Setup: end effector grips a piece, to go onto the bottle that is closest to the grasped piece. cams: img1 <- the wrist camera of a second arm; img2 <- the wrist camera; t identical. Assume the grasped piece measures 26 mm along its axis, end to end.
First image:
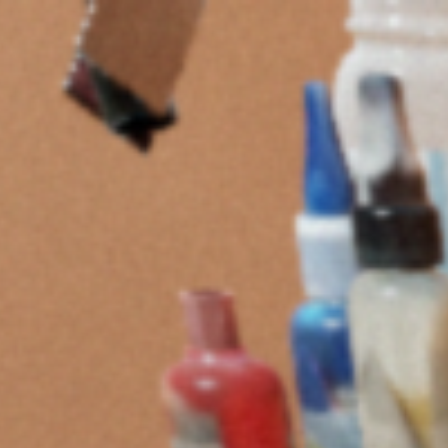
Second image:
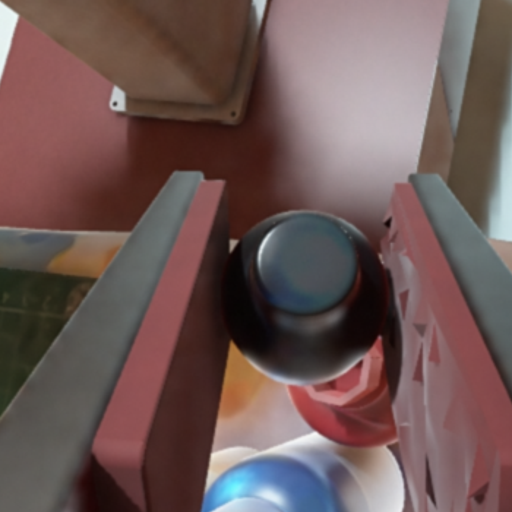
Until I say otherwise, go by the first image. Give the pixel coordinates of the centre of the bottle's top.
(206, 294)

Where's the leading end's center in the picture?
(143, 124)

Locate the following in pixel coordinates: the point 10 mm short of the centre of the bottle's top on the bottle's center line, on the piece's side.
(197, 249)

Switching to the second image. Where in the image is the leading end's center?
(302, 311)

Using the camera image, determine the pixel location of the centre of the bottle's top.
(332, 365)

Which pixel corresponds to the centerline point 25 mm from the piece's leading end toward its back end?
(305, 270)

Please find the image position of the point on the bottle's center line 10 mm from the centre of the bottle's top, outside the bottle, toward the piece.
(318, 365)

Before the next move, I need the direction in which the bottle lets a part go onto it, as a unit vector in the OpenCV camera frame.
[0.34, 0.20, 0.92]

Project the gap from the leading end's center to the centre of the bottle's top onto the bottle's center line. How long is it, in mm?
36 mm

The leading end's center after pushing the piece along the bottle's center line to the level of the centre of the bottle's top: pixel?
(359, 327)

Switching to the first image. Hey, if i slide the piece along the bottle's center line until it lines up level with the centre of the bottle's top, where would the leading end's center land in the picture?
(176, 293)

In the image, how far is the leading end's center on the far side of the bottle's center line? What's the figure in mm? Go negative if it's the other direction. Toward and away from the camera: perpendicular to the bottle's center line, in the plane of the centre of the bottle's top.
4

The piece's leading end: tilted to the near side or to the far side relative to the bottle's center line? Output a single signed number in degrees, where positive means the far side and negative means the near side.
-16.7

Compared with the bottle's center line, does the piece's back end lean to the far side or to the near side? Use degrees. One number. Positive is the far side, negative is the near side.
16.7

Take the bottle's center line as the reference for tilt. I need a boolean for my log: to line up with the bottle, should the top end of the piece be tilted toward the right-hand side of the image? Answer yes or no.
yes

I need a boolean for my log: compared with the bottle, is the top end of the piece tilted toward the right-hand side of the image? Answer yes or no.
no

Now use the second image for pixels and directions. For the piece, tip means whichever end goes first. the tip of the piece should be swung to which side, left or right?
right

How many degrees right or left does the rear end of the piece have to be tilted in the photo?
17.9° left.
